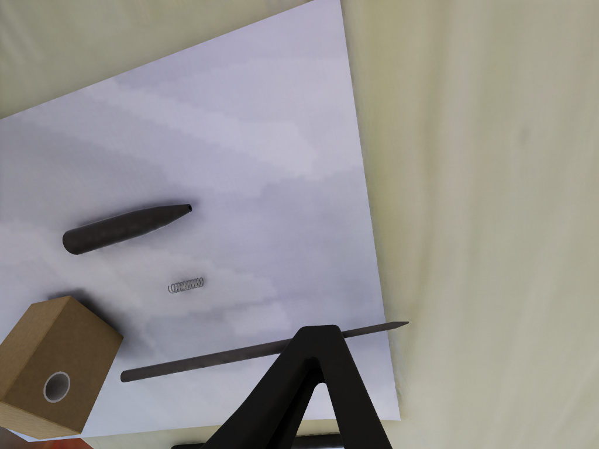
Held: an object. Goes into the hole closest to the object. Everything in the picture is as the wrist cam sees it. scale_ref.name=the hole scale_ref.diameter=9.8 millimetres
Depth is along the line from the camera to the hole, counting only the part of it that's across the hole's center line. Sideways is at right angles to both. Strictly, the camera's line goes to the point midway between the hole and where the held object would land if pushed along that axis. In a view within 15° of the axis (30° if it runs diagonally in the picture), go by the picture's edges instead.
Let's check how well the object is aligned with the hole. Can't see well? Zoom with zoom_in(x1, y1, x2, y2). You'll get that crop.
zoom_in(30, 239, 240, 449)
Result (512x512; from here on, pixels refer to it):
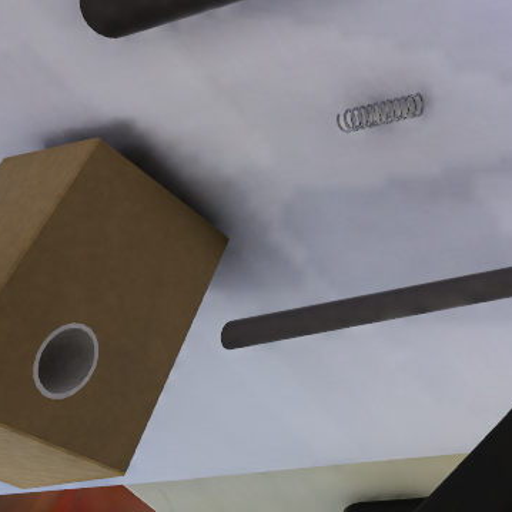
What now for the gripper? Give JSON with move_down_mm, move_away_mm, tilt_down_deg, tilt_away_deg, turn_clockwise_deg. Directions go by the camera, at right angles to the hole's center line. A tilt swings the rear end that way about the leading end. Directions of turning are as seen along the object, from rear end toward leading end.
{"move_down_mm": -0.3, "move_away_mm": -1.6, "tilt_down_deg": 1, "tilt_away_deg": 0, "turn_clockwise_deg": 0}
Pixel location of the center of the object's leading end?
(230, 335)
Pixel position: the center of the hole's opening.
(67, 360)
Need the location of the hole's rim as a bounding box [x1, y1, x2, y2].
[38, 327, 94, 393]
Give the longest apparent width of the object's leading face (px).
30 px
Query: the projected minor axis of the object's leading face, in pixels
19 px
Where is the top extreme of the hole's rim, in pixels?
(71, 327)
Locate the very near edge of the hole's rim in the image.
(38, 365)
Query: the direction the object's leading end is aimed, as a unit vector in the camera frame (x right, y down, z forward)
[-0.96, 0.24, 0.14]
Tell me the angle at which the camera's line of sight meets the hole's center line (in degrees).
41°
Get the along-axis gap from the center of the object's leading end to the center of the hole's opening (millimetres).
30.1 mm
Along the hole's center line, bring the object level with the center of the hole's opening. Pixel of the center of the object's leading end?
(76, 360)
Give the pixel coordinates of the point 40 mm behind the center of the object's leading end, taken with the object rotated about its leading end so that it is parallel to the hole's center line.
(455, 298)
